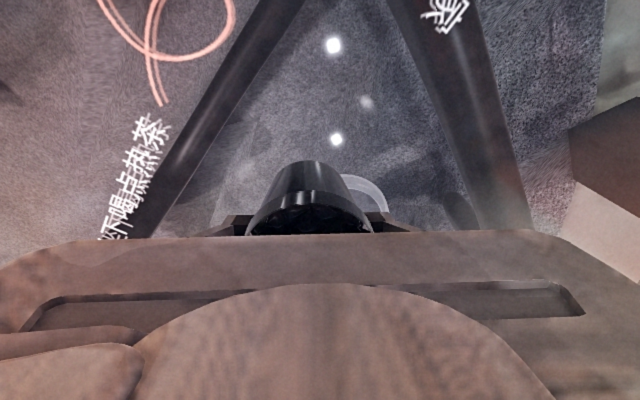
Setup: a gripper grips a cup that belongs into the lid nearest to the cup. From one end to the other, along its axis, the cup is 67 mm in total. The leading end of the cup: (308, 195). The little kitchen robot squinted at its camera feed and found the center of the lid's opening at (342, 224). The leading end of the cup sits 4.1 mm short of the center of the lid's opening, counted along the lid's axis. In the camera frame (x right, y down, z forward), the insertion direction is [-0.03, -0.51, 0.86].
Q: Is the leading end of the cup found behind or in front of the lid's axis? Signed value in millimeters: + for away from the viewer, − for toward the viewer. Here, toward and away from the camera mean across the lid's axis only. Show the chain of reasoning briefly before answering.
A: Leading end at (308, 195), lid at (342, 224)
Gap along the axis ≈ 4.1 mm
Pushed straight in, it lands at (308, 192)
Its miss has a component of 35.7 px toward the viewer
Scale that way ≈ 1.21 px/mm
Offset = 35.7 / 1.21 = 29.5 mm
Answer: -29.5
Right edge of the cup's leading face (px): (346, 191)
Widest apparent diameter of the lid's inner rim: 83 px
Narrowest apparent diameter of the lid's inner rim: 67 px
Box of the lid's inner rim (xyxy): [301, 188, 383, 256]
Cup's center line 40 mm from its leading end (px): (309, 230)
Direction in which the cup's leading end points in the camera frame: [-0.05, -0.49, 0.87]
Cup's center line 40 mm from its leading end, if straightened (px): (308, 231)
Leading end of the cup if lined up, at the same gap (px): (343, 228)
